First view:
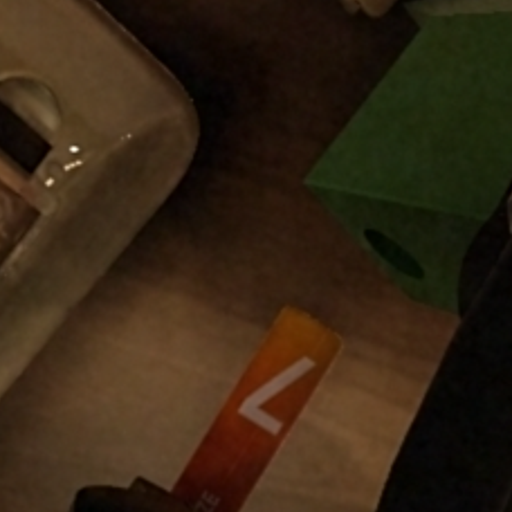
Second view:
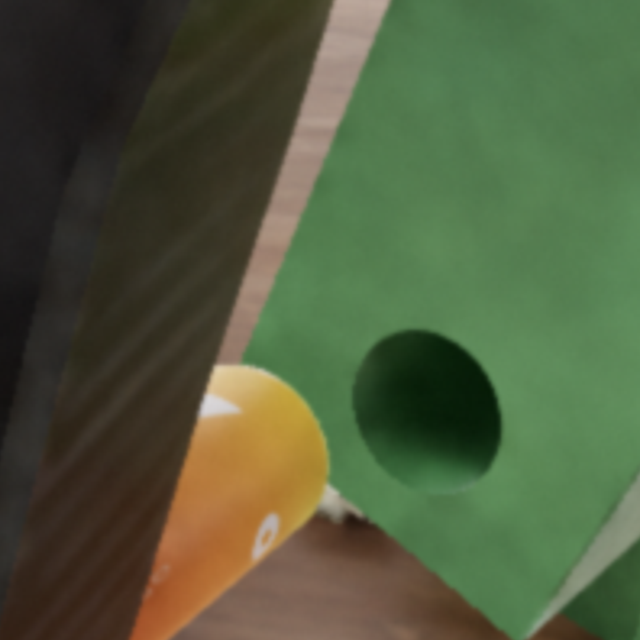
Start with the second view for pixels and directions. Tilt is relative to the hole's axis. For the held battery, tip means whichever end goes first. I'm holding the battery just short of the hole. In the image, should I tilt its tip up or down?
Down
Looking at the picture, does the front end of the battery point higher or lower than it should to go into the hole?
higher
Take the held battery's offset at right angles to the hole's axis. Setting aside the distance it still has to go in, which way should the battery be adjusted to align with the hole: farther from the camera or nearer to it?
Nearer
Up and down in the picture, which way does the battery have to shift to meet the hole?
Down
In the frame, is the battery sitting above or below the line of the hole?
Above
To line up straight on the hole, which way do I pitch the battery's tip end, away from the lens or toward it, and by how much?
Toward the lens, 4°
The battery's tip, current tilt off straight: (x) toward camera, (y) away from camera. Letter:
y
